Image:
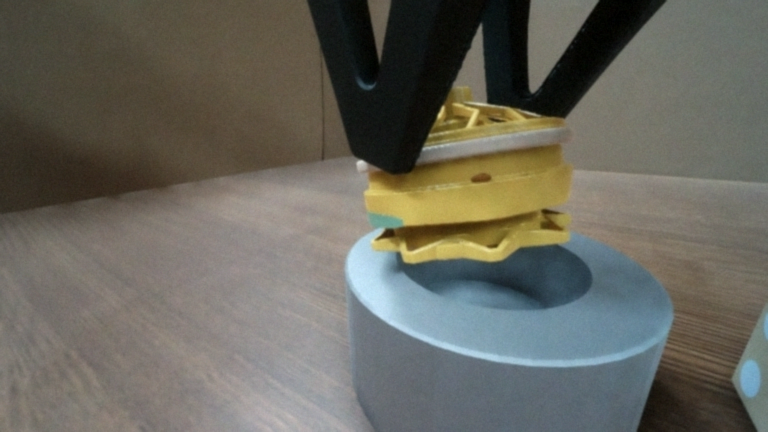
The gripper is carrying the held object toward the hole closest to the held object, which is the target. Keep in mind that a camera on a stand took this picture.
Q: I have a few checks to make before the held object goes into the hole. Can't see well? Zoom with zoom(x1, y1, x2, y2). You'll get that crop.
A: zoom(190, 0, 620, 430)
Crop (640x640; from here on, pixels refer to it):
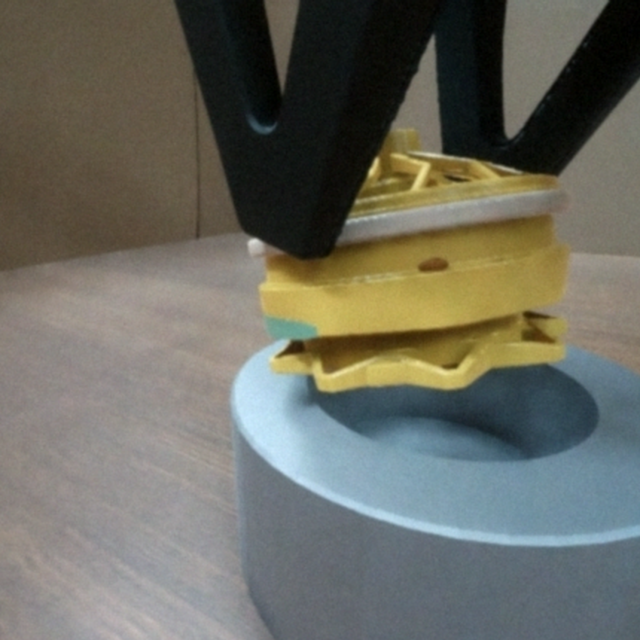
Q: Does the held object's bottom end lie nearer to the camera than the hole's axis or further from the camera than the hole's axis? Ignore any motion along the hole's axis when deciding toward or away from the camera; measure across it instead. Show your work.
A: Leading end at (409, 348), hole at (439, 380)
Gap along the axis ≈ 9.0 mm
Pushed straight in, it lands at (406, 393)
Its miss has a component of 16.6 px nearer to the camera
Scale that way ≈ 2.29 px/mm
Offset = 16.6 / 2.29 = 7.2 mm
Answer: nearer
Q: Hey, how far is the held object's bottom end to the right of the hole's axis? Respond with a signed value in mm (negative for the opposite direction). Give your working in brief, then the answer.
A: Leading end at (409, 348), hole at (439, 380)
Gap along the axis ≈ 9.0 mm
Pushed straight in, it lands at (406, 393)
Its miss has a component of 31.9 px to the left
Scale that way ≈ 5.51 px/mm
Offset = 31.9 / 5.51 = 5.8 mm
Answer: -5.8
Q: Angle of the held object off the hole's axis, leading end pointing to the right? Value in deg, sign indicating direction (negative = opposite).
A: 10
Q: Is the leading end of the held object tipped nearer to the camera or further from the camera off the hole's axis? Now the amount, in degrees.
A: 7 degrees nearer
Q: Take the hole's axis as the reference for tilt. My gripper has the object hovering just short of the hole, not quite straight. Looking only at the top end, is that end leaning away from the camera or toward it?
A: Away from the camera.
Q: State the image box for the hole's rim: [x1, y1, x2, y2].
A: [307, 335, 597, 461]
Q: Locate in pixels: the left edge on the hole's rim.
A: (310, 366)
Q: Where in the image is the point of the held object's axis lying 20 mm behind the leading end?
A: (397, 235)
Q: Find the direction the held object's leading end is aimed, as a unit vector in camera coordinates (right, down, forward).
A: [0.15, 0.98, 0.15]
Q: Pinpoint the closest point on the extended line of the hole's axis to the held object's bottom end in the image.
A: (443, 337)
